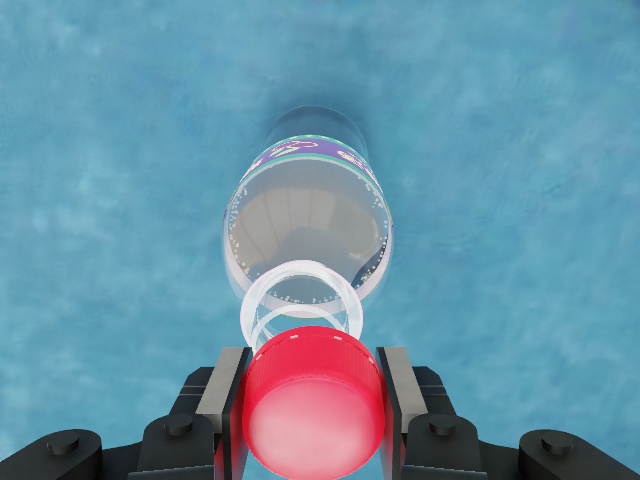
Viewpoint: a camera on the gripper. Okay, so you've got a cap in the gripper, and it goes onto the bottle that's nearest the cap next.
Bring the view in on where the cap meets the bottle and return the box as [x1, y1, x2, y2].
[230, 270, 440, 480]
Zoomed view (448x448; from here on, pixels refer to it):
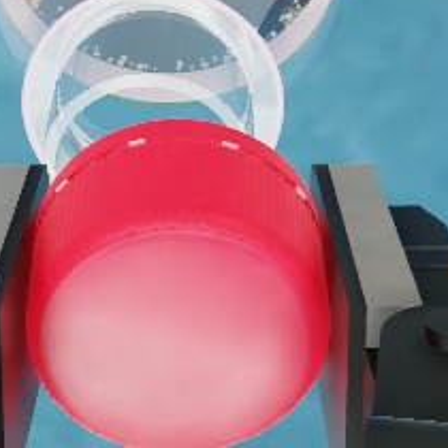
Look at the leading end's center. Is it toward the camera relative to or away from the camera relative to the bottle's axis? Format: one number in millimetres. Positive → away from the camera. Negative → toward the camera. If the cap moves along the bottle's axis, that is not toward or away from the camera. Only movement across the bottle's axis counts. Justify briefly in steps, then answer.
Leading end at (178,240), bottle at (148,171)
Gap along the axis ≈ 11.2 mm
Pushed straight on, it lands at (179,188)
Its miss has a component of 14.7 px away from the camera
Scale that way ≈ 7.67 px/mm
Offset = 14.7 / 7.67 = 1.9 mm
Final answer: 1.9
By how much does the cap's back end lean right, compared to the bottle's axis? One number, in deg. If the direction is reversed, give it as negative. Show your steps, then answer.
Leading end at (178,240)
10 mm back along its center line: (178,299)
If it were straight, that would be at (176,293)
The difference has a component of 2.5 px right
At about 9.89 px/mm, that's 2.5 / 9.89 = 0.3 mm
Its back end leans asin(0.3 / 10) = 2° that way, so its leading end points left
Final answer: 2
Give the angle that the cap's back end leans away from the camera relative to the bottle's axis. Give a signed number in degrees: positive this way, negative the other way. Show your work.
If it were straight, the cap would be seen about 32° from end-on
It's seen about 36° from end-on
Its back end leans 36 - 32 = 4° away from the camera, so its leading end points toward the camera
Final answer: 4
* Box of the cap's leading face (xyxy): [36, 118, 318, 352]
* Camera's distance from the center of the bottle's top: 16.1 cm
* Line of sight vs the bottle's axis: 29°
